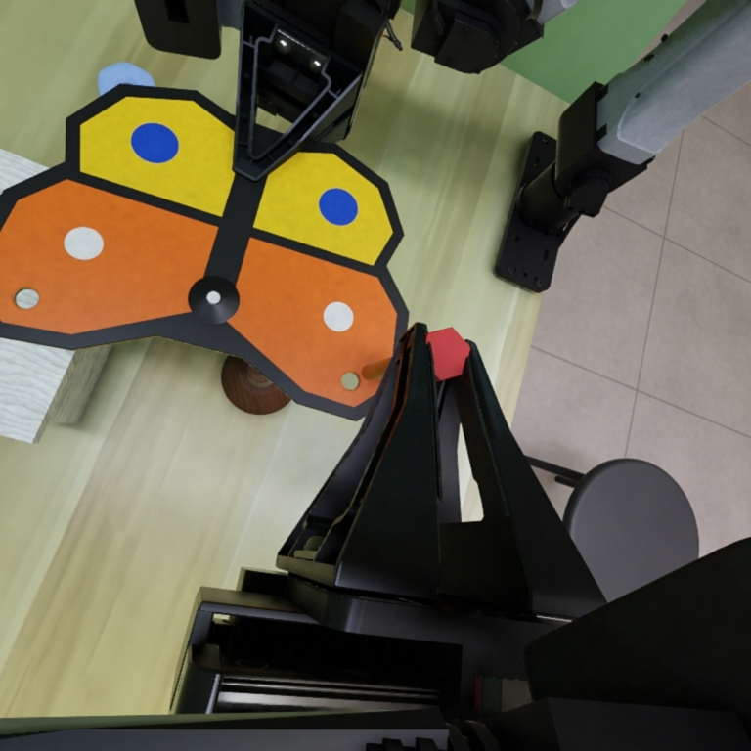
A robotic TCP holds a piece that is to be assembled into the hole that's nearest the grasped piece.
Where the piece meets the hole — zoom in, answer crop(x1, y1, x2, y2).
crop(310, 330, 410, 430)
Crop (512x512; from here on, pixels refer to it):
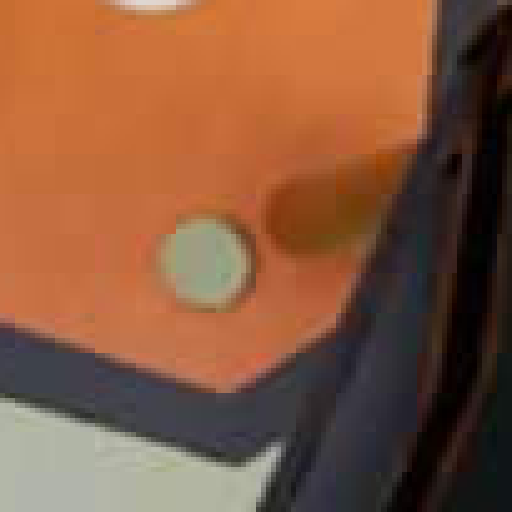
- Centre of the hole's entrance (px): (208, 261)
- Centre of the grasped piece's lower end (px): (300, 219)
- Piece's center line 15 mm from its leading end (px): (349, 207)
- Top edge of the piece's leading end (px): (301, 177)
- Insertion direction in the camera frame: [-0.26, 0.13, 0.96]
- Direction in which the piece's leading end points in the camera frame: [-0.30, 0.06, 0.95]
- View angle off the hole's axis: 14 degrees
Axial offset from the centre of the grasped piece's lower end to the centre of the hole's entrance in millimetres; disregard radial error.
Hard to tell from nearly end-on: about 2 to 26 mm. A look from the side would settle it.
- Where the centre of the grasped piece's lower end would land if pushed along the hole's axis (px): (250, 247)
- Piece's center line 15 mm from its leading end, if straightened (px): (342, 195)
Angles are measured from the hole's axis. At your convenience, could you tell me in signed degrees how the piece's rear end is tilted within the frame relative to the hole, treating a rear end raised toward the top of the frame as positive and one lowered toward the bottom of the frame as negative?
-4°
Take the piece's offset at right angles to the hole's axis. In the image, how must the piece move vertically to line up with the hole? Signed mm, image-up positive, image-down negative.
-1.6 mm
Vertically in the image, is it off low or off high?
High
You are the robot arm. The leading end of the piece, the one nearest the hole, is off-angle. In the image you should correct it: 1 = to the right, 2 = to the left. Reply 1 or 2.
1
